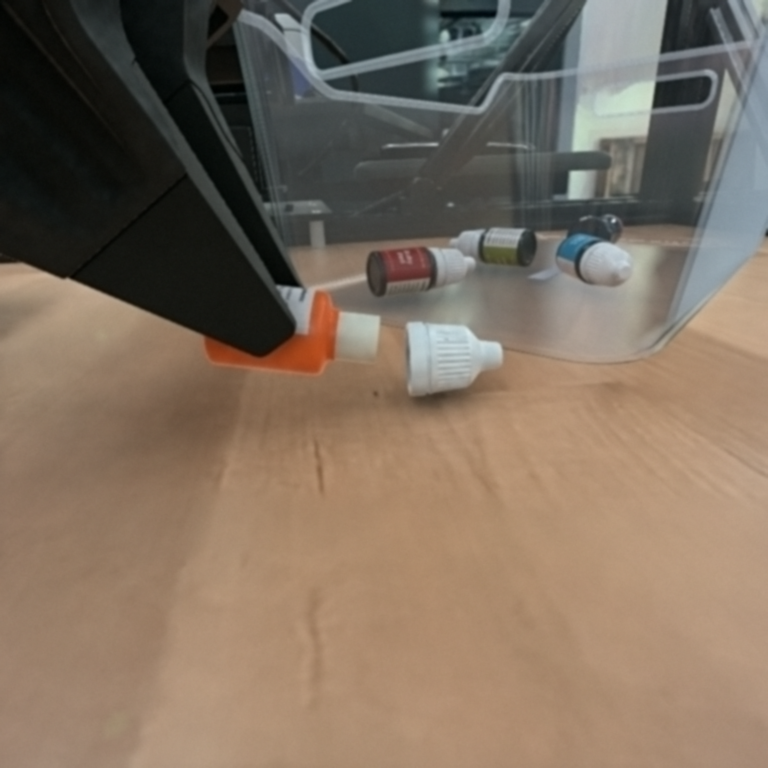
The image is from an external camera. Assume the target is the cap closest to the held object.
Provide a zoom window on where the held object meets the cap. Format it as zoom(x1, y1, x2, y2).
zoom(260, 260, 470, 470)
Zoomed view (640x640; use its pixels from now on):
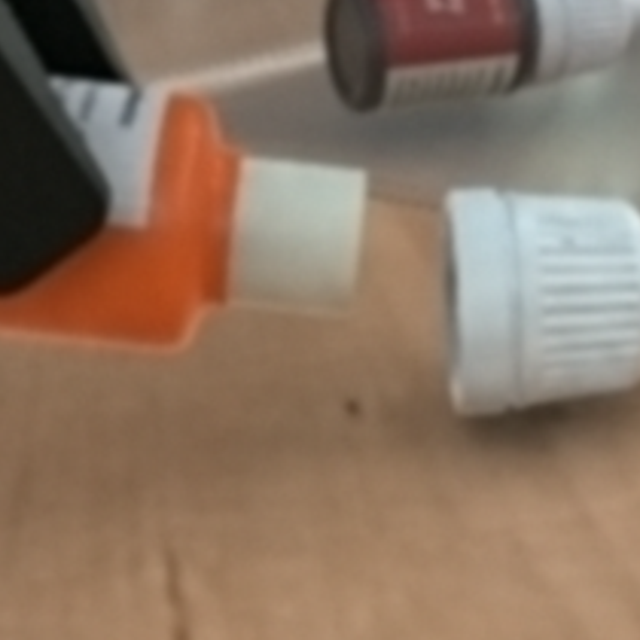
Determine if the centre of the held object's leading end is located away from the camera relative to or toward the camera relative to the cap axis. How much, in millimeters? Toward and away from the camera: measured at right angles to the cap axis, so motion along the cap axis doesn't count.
Unclear from this view: probably between 12 mm toward and 2 mm away. I'd look again from closer, or from another side.
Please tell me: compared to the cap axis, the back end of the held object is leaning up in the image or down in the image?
Up
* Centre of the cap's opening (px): [451, 303]
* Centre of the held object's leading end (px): [356, 244]
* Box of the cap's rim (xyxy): [444, 209, 459, 396]
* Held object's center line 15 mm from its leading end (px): [153, 221]
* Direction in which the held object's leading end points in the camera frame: [0.99, 0.11, 0.05]
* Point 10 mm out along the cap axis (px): [321, 309]
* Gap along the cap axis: 7 mm
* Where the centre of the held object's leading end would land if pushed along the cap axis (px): [453, 239]
